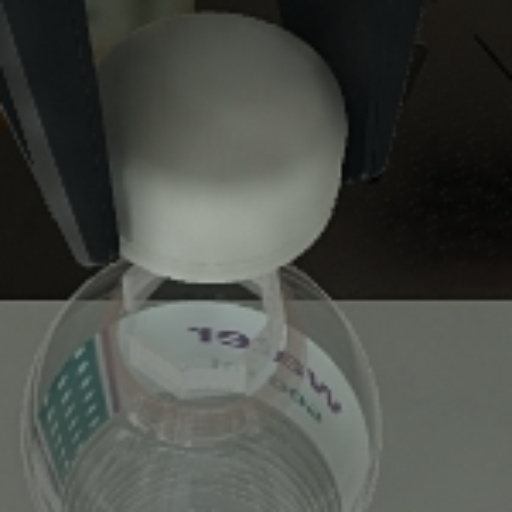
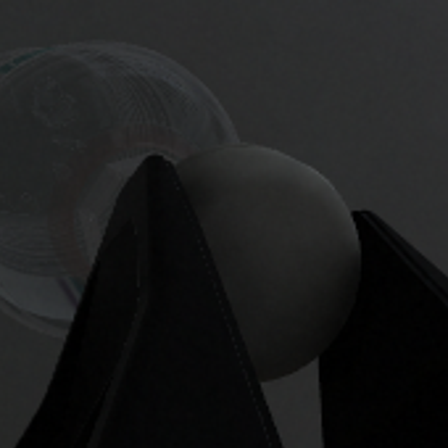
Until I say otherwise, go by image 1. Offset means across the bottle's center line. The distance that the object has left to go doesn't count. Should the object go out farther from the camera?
Yes
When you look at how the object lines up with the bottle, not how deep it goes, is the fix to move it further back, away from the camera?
Yes
